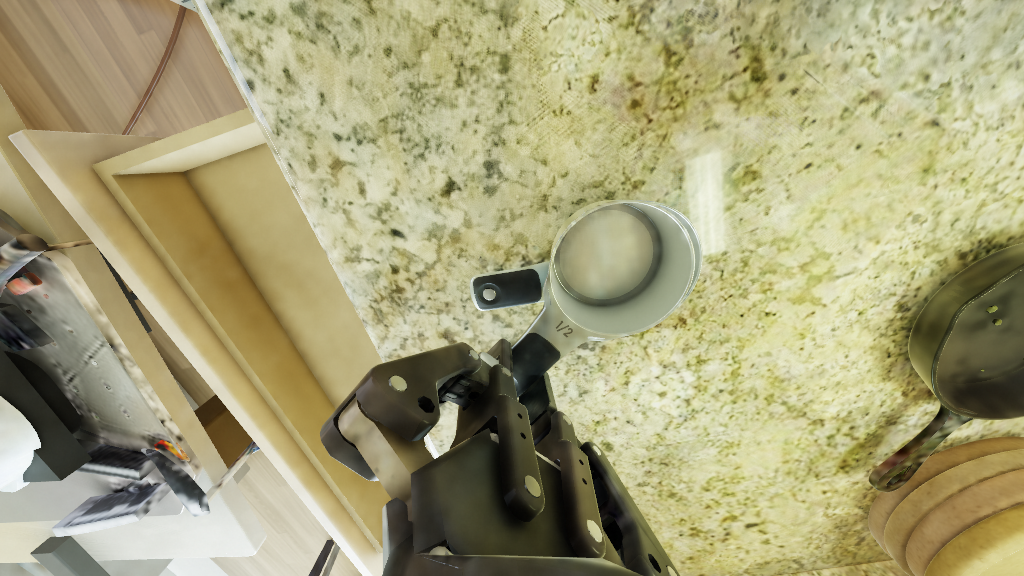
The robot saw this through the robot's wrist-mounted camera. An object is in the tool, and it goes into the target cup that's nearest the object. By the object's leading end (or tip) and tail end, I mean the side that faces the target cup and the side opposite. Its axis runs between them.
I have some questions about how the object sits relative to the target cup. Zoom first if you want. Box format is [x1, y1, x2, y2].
[320, 50, 720, 450]
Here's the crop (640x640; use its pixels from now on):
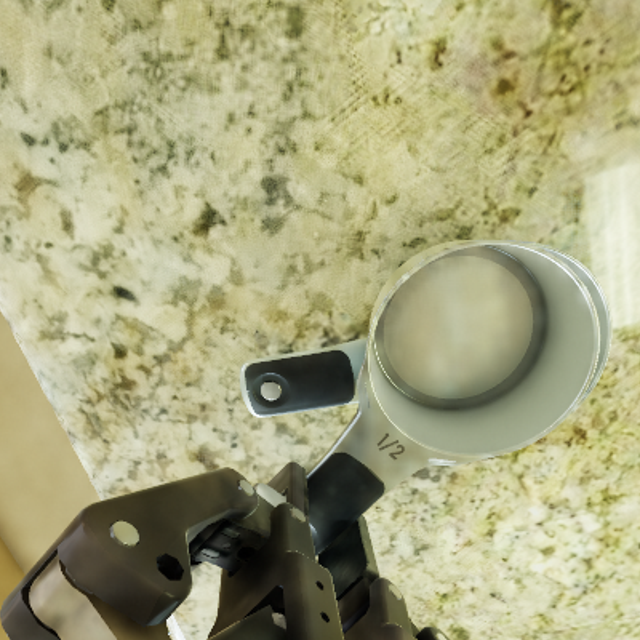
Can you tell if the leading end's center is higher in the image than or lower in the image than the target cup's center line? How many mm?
11.5 mm higher
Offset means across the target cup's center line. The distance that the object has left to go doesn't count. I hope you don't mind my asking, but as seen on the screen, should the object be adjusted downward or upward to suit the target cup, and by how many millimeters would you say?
Downward, 11.5 mm
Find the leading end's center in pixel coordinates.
(456, 330)
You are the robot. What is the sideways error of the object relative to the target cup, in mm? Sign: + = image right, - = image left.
-21.1 mm
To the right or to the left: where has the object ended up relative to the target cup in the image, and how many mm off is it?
To the left, 21.1 mm
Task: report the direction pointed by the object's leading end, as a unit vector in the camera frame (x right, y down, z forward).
[0.06, -0.34, 0.94]
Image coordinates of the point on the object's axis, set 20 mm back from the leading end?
(469, 345)
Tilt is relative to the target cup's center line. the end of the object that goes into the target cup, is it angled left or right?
right
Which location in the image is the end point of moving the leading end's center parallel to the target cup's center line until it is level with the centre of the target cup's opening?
(451, 324)
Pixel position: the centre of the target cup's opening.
(501, 352)
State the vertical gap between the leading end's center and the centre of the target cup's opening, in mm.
8.0
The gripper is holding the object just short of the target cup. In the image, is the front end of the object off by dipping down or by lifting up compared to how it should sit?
down
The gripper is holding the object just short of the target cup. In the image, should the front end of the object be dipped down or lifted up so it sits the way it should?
up
